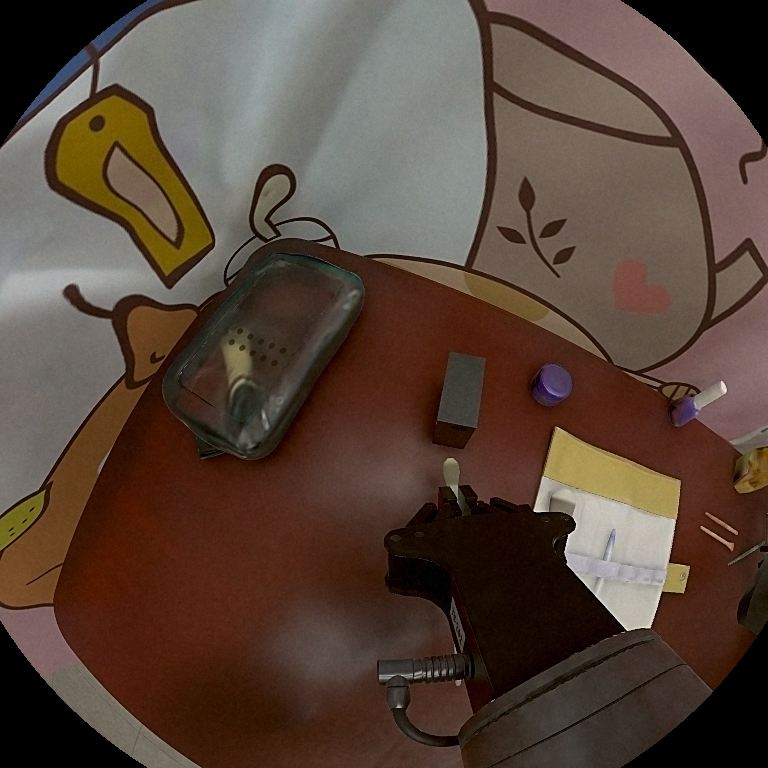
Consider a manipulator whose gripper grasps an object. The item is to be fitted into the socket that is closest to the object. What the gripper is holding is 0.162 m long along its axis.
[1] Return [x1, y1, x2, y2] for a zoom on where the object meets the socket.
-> [410, 420, 510, 520]
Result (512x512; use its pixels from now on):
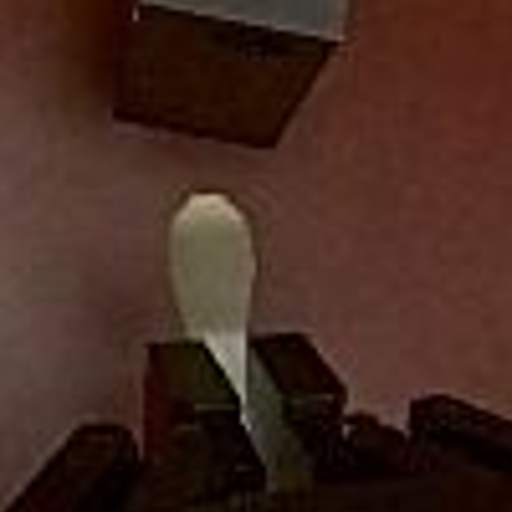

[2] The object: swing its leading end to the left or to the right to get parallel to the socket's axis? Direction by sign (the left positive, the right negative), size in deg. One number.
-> -16

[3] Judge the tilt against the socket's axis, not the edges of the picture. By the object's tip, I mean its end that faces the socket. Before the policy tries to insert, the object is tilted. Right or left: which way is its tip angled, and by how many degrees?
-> Left, 16 degrees

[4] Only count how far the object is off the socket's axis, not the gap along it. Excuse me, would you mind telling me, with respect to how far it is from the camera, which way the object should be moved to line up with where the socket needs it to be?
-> Nearer the camera

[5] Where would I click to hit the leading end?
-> (205, 197)

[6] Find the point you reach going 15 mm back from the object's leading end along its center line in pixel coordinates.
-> (215, 314)

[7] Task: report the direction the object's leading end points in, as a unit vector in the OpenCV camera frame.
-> [-0.03, -0.92, 0.39]

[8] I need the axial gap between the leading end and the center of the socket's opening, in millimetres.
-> 20.3

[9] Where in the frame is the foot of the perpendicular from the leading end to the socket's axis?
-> (220, 193)

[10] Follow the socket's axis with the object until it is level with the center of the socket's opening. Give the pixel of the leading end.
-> (233, 49)

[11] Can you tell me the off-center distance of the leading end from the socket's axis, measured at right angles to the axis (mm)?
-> 4.2
